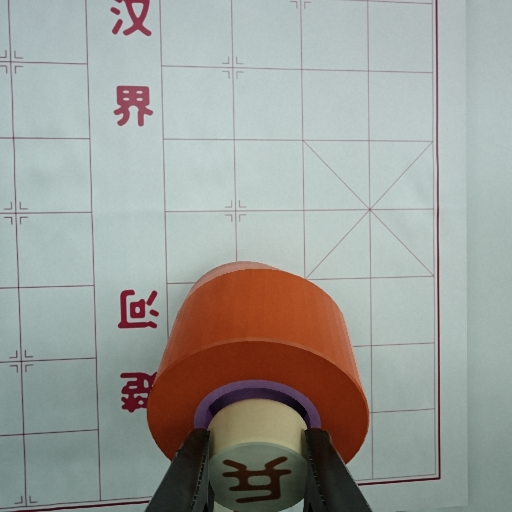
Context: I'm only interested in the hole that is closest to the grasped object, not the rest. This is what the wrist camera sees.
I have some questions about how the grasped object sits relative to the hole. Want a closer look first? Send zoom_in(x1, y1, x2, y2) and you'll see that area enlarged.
zoom_in(170, 332, 350, 512)
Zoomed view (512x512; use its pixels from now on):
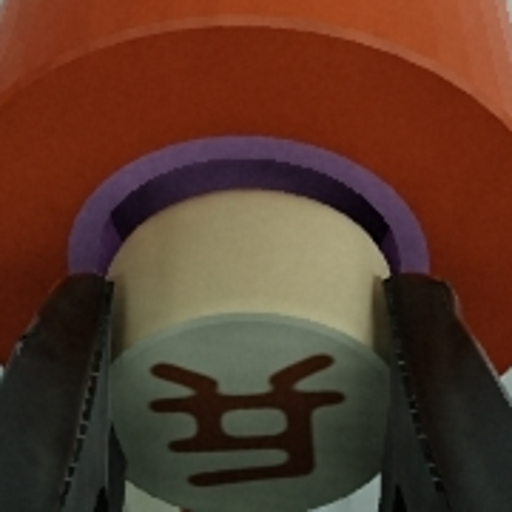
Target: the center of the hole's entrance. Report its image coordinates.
[247, 269]
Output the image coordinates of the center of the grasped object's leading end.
[249, 288]
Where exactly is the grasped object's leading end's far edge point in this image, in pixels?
[245, 383]
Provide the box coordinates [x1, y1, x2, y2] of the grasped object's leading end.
[106, 182, 392, 383]
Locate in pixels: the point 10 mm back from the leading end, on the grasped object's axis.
[249, 394]
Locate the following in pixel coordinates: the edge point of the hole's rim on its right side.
[400, 276]
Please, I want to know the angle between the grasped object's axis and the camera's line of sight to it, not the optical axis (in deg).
50°
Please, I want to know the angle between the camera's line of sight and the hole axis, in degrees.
51°
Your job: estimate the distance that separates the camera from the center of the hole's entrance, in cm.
11.4 cm
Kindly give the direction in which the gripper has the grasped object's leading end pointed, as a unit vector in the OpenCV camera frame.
[0.00, -0.45, 0.89]
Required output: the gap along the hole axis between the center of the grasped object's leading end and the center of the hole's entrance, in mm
4 mm
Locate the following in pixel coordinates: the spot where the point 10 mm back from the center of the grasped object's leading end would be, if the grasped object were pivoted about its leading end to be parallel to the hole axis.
[245, 396]
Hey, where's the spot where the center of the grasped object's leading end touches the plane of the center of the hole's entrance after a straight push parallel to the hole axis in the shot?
[250, 250]
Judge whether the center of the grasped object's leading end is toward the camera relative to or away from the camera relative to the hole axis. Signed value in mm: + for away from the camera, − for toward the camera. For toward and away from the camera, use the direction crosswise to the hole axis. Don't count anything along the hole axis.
-3
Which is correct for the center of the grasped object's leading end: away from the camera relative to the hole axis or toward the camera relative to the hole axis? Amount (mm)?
Toward, 3 mm
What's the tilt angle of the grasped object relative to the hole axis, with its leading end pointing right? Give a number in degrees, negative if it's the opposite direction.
-2
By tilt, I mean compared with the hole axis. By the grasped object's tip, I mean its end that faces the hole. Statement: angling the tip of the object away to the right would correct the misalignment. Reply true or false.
true
